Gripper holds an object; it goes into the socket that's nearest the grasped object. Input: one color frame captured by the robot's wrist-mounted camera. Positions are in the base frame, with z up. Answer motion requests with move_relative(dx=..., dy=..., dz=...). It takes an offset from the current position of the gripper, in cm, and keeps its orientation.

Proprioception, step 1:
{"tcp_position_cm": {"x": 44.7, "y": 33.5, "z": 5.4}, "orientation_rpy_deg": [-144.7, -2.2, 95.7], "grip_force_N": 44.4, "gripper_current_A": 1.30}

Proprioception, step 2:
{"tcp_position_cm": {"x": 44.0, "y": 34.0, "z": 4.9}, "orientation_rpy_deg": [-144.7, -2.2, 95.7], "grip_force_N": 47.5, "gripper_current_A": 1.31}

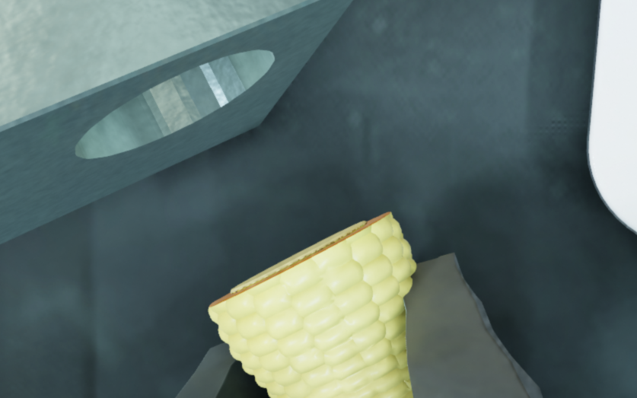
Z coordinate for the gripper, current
4.9
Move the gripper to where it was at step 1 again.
move_relative(dx=0.7, dy=-0.5, dz=0.5)
